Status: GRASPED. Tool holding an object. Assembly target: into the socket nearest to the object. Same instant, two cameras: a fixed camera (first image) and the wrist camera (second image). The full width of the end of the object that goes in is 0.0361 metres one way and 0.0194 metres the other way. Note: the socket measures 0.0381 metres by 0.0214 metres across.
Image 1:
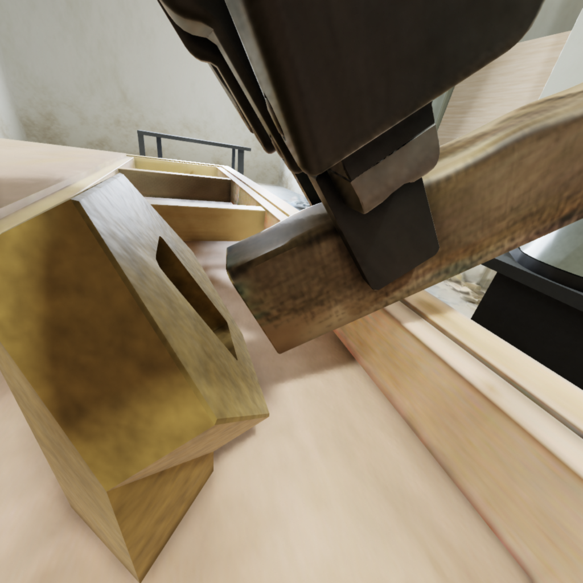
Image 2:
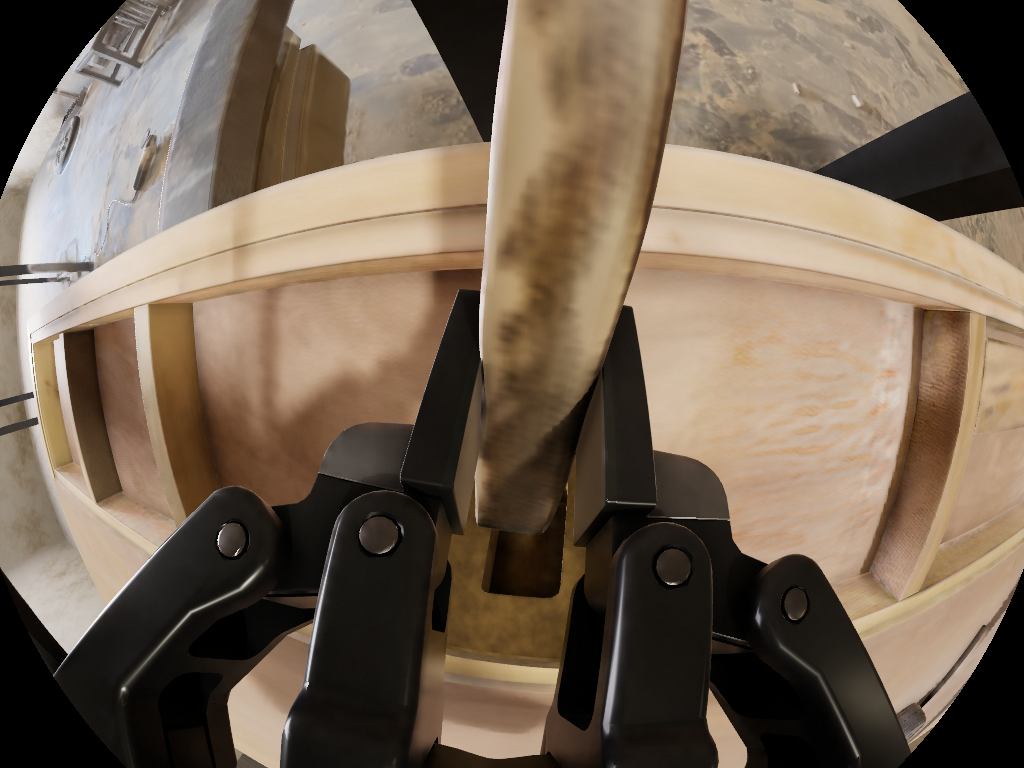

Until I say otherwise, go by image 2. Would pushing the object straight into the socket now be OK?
No. Tilt the object's rear end 9 deg to the left and 2 deg further from the camera, pivoting on its leading end. Shift the object 12.3 mm nearer to the camera. Then slide it straight in.
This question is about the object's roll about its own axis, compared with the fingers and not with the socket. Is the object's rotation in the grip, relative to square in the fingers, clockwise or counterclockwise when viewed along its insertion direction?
Clockwise
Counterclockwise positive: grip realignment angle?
+3°
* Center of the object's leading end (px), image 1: [252, 302]
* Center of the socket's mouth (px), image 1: [200, 299]
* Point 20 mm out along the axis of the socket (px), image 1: [259, 266]
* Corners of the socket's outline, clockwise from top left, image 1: [159, 234], [227, 322], [238, 361], [154, 262]
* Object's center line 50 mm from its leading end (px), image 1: [391, 238]
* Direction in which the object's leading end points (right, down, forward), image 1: [-0.91, 0.42, 0.05]
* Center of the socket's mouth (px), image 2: [527, 533]
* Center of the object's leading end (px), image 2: [520, 475]
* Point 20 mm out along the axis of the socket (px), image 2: [523, 498]
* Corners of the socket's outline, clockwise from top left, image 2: [500, 477], [568, 481], [560, 599], [479, 591]
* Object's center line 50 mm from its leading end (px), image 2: [547, 322]
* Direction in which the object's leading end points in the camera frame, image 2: [-0.09, 0.74, 0.67]
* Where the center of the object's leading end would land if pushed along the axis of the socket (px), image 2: [522, 498]
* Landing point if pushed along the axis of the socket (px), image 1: [220, 321]
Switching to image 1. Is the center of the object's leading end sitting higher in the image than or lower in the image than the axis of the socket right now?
Lower
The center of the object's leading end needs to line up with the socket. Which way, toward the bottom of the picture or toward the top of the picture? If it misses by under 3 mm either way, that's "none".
Up
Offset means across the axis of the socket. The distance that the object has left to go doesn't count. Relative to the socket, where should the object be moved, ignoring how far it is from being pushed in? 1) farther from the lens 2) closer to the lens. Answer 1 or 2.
2
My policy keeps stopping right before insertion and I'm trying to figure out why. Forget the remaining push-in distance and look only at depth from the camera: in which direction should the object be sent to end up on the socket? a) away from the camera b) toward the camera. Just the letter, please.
b
